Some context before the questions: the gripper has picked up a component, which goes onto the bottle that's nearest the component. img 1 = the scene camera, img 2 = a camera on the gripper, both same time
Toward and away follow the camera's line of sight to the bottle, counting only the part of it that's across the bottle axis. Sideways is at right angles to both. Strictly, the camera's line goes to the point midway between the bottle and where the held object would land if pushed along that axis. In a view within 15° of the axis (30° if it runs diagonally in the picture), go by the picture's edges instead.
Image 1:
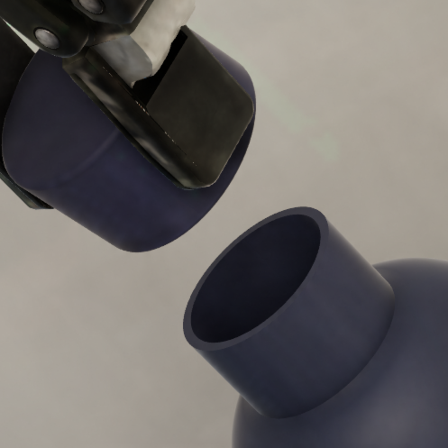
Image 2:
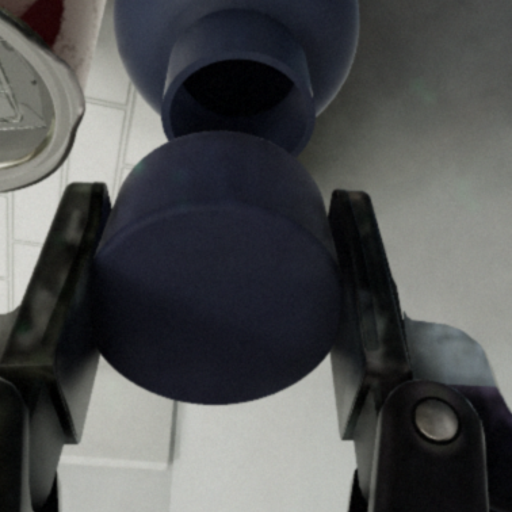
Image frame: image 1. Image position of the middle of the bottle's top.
[255, 277]

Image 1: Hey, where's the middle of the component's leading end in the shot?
[179, 156]

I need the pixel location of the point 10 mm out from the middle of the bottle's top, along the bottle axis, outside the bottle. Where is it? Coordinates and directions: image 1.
[223, 244]

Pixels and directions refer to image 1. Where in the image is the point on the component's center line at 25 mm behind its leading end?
[85, 93]

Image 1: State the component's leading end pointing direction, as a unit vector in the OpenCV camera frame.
[0.70, 0.48, 0.53]

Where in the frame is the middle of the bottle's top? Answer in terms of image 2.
[239, 120]

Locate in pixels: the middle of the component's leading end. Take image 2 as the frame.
[221, 225]

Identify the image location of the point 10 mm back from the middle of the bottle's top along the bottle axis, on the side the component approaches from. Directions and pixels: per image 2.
[239, 146]

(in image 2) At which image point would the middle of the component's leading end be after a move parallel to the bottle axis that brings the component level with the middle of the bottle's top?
[223, 136]

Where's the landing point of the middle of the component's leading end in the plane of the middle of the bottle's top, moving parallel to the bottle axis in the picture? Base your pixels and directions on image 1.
[277, 257]

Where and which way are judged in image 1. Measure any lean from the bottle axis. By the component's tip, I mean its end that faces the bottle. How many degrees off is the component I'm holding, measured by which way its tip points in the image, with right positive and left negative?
10°

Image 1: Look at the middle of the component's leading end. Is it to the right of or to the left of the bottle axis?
Right

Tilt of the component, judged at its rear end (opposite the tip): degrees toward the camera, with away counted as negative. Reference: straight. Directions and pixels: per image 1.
8°

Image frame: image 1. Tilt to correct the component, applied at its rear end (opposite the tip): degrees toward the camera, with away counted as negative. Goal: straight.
-8°

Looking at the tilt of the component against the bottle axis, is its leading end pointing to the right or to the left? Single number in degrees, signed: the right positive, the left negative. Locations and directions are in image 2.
1
